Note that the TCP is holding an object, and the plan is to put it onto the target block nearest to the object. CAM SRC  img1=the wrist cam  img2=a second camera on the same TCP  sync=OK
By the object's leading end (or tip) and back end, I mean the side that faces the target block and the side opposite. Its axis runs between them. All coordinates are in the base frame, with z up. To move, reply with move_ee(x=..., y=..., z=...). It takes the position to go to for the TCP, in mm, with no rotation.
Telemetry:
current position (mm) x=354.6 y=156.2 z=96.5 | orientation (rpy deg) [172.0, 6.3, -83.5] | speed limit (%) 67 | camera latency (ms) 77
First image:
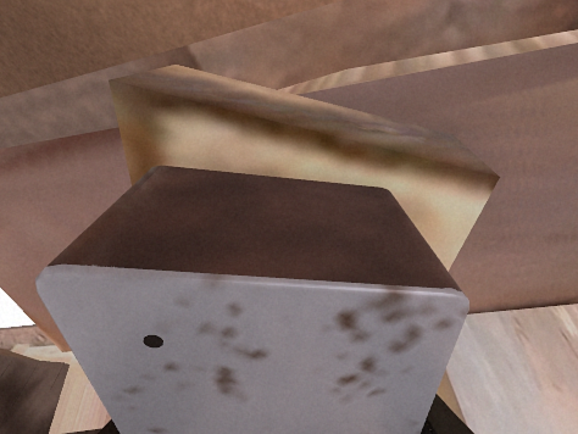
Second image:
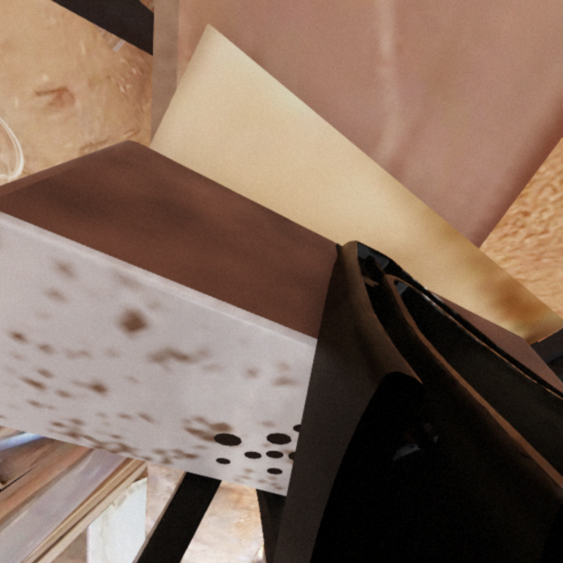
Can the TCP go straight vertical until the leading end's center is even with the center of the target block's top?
move_ee(x=354.6, y=156.2, z=86.5)
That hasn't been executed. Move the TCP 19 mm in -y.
move_ee(x=354.6, y=137.2, z=96.5)
